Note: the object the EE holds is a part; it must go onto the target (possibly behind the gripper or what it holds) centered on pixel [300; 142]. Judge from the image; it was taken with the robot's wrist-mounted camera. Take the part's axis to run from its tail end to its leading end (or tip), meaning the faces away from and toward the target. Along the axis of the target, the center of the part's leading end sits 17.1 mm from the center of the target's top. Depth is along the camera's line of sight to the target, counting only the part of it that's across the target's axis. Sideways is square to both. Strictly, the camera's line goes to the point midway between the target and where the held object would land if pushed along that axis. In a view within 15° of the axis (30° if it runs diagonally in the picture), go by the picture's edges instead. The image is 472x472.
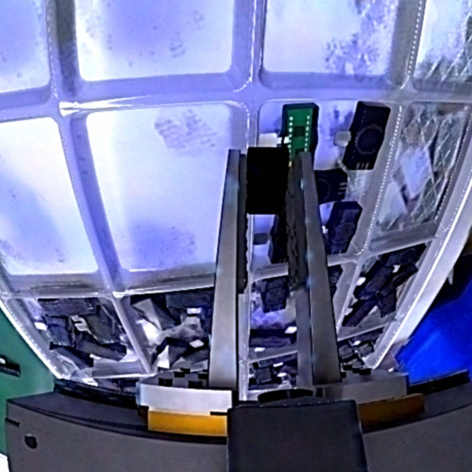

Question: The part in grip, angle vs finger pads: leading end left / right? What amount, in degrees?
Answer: Can't tell exactly from this view: somewhere between 21.0° left and 11.0° right. I'd look again from closer, or from another side.
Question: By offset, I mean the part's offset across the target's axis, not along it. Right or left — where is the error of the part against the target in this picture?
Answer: Left
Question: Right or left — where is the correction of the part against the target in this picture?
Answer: Right
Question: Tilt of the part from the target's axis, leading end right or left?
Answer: Right
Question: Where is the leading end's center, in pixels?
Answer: (266, 181)
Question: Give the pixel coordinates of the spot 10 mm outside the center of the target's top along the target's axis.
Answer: (308, 152)
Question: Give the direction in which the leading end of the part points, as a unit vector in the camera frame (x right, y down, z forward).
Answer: [-0.06, -0.63, 0.77]
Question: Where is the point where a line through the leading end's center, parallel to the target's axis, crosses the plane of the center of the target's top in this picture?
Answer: (255, 160)
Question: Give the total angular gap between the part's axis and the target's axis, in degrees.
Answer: 16.2°
